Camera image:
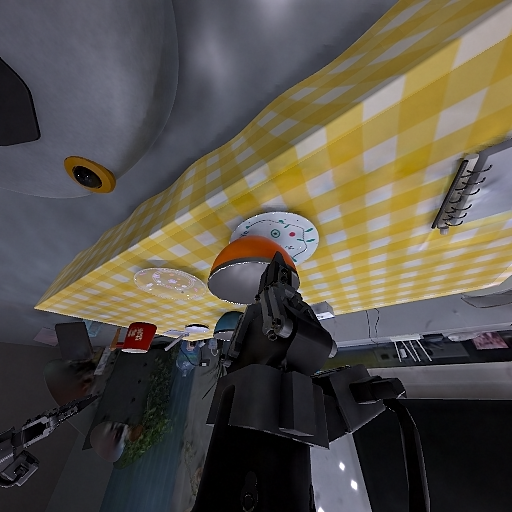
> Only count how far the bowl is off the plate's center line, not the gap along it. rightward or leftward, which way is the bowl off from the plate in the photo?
leftward
